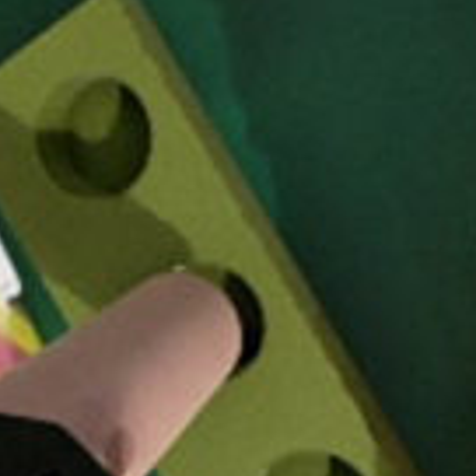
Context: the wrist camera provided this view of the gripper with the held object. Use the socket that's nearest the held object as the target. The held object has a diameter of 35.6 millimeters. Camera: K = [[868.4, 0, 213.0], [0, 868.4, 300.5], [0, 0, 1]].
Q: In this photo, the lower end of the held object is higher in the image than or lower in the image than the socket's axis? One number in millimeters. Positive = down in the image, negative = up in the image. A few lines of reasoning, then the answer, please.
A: Leading end at (182, 331), socket at (203, 324)
Gap along the axis ≈ 17.9 mm
Pushed straight in, it lands at (199, 319)
Its miss has a component of 4.9 px up in the image
Scale that way ≈ 3.2 px/mm
Offset = 4.9 / 3.2 = 1.5 mm
=> -1.5

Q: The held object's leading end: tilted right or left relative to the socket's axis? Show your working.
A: Leading end at (182, 331)
50 mm back along its center line: (112, 394)
If it were straight, that would be at (118, 379)
The difference has a component of 6.4 px left
At about 4.05 px/mm, that's 6.4 / 4.05 = 1.6 mm
Its tail end leans asin(1.6 / 50) = 2° that way, so its leading end points right
=> Right

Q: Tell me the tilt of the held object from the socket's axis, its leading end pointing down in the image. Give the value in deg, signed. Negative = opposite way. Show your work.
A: Leading end at (182, 331)
50 mm back along its center line: (112, 394)
If it were straight, that would be at (118, 379)
The difference has a component of 15.8 px down in the image
At about 4.15 px/mm, that's 15.8 / 4.15 = 3.8 mm
Its tail end leans asin(3.8 / 50) = 4° that way, so its leading end points up in the image
=> -4
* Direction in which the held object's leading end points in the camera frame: [0.29, -0.26, 0.92]
